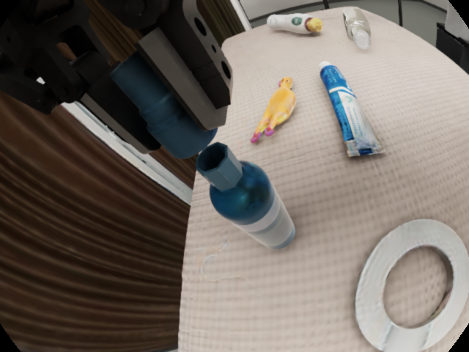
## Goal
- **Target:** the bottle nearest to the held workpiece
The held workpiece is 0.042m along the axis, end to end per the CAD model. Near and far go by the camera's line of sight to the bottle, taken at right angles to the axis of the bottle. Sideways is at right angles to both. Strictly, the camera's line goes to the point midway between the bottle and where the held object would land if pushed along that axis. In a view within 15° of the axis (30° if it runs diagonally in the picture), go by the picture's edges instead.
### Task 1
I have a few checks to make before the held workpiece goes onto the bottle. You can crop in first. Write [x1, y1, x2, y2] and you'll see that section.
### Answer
[60, 10, 260, 210]
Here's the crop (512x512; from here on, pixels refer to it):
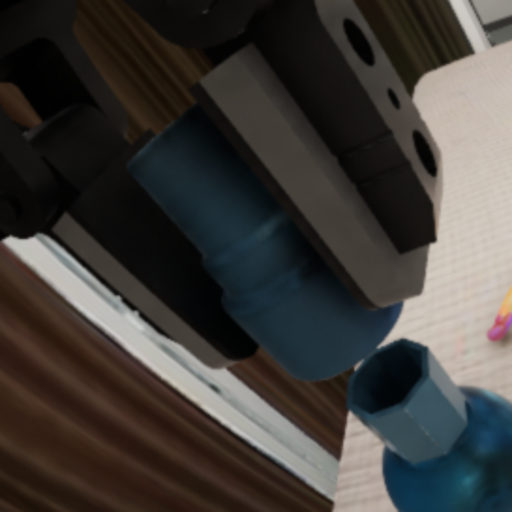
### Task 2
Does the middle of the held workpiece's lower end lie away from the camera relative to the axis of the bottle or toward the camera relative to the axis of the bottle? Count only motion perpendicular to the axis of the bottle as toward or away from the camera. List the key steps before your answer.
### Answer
Leading end at [342, 324], bottle at [385, 377]
Gap along the axis ≈ 15.9 mm
Pushed straight on, it lands at [390, 380]
Its miss has a component of 5.1 px toward the camera
Scale that way ≈ 3.47 px/mm
Offset = 5.1 / 3.47 = 1.5 mm
So: Toward
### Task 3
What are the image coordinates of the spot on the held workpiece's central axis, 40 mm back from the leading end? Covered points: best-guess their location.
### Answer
[178, 131]
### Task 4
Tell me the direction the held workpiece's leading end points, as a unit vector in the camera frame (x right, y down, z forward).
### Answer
[0.43, 0.53, 0.73]
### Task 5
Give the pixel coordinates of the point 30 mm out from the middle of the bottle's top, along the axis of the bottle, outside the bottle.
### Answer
[286, 263]
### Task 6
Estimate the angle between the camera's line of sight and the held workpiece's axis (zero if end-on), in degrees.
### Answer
60°
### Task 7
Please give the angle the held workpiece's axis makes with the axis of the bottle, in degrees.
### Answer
2°
